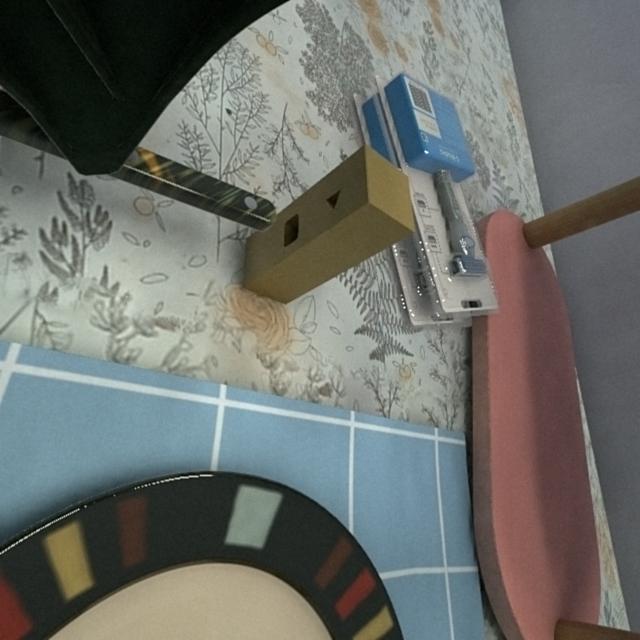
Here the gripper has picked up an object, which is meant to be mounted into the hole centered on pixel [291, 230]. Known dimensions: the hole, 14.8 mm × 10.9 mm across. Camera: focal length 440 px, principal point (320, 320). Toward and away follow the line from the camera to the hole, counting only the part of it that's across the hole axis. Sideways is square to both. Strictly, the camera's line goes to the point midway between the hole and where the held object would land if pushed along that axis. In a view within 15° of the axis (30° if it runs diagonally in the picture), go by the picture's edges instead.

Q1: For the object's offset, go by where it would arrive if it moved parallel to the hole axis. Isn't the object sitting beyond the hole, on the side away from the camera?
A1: No
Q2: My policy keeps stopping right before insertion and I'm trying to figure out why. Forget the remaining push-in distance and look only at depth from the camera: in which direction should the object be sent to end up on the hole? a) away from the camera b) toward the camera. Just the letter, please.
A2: a
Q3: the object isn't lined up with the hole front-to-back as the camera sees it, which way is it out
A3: forward, toward the camera
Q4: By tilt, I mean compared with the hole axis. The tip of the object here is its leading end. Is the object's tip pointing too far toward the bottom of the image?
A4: No
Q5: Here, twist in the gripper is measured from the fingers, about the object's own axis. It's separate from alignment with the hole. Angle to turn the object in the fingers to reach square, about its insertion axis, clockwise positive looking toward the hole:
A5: -6.1°
